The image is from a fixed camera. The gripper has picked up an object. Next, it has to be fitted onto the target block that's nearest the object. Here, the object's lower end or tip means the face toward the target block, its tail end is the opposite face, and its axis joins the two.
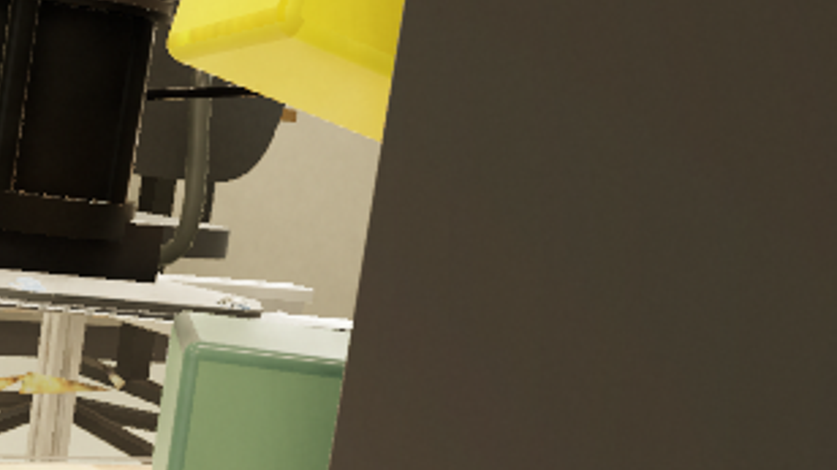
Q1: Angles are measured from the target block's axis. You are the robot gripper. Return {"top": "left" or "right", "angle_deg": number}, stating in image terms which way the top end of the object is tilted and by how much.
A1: {"top": "right", "angle_deg": 10}

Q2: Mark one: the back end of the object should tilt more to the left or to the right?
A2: left

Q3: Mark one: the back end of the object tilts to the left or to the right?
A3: right

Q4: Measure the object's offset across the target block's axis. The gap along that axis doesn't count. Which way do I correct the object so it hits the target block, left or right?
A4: left

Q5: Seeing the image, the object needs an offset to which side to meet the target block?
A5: The left

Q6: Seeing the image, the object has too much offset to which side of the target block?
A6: The right

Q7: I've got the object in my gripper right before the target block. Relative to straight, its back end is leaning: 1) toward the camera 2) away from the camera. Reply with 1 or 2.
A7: 2
